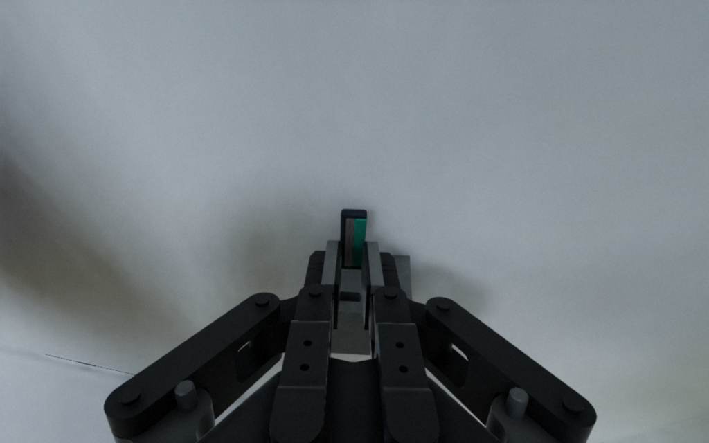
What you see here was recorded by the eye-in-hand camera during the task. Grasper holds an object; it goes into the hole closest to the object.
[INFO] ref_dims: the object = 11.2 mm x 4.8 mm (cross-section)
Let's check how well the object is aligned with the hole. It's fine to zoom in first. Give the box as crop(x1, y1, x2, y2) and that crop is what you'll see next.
crop(300, 190, 440, 330)
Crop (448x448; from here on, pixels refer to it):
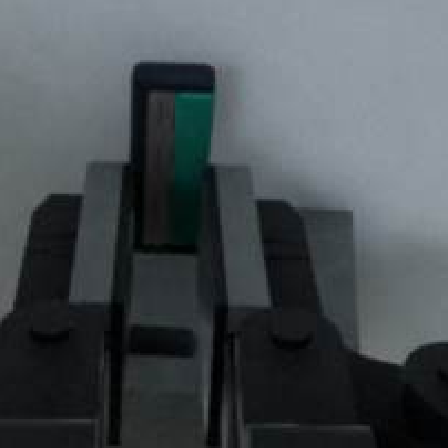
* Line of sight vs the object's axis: 35.9°
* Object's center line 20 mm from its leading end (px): (169, 160)
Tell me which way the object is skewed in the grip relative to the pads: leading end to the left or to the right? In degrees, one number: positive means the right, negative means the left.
-0.1
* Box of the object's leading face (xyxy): [127, 228, 200, 256]
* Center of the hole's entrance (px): (159, 341)
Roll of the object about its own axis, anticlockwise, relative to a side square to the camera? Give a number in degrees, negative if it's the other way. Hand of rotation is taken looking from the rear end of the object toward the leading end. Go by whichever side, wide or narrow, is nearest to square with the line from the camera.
+0.7
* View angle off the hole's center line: 32.5°
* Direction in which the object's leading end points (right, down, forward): [-0.04, 0.67, 0.74]
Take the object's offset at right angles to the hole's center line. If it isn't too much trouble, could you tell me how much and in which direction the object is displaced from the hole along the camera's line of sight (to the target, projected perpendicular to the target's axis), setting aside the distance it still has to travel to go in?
4 mm away from the camera
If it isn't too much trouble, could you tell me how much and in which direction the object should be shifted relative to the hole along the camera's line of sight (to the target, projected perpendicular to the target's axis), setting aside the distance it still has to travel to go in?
4 mm toward the camera
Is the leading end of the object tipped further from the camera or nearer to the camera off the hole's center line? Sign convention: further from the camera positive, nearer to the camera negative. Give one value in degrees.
+0.9
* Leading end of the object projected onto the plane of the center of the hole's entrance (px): (162, 319)
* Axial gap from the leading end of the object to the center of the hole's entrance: 21 mm
